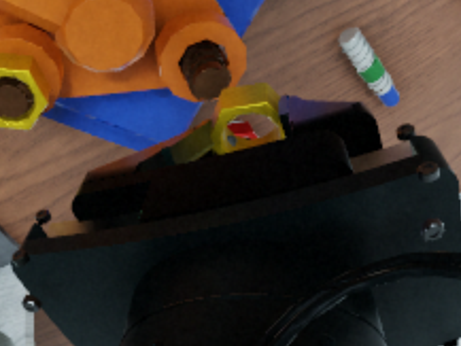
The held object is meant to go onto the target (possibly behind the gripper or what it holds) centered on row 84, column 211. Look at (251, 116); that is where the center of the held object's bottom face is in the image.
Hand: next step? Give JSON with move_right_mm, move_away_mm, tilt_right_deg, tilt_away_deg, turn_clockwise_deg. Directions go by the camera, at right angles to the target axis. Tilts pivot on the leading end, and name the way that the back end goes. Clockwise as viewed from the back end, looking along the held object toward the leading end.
{"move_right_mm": -8.6, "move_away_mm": -5.8, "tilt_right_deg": 15, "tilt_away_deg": 7, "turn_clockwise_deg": 0}

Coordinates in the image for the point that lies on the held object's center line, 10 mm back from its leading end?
(251, 130)

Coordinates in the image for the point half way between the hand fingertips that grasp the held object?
(253, 123)

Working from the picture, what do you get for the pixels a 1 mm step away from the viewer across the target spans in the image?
1.9

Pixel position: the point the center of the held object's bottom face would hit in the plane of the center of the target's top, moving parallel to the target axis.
(233, 85)
